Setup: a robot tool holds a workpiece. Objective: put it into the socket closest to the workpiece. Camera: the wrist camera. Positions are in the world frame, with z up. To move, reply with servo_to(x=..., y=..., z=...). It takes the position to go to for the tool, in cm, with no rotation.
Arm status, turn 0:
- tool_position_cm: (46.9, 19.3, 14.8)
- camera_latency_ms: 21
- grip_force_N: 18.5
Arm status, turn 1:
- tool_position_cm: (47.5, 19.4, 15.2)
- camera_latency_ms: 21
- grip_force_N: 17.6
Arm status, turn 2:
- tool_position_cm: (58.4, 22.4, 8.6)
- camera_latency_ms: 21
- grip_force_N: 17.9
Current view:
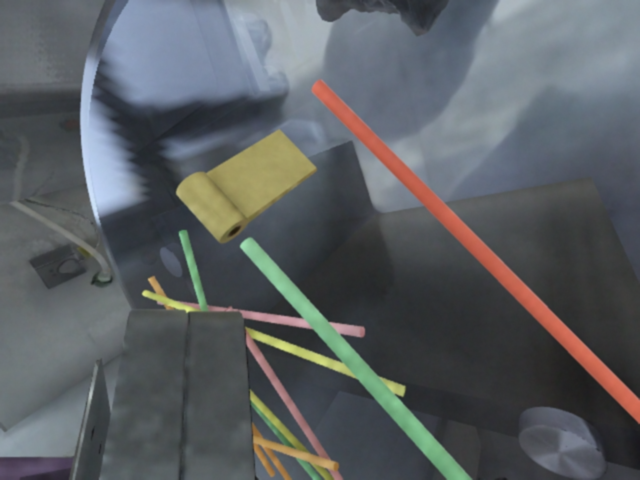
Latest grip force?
17.9 N
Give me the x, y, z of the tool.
(58.4, 22.4, 8.6)
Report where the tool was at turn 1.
(47.5, 19.4, 15.2)
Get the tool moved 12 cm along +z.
servo_to(x=58.4, y=22.4, z=20.6)
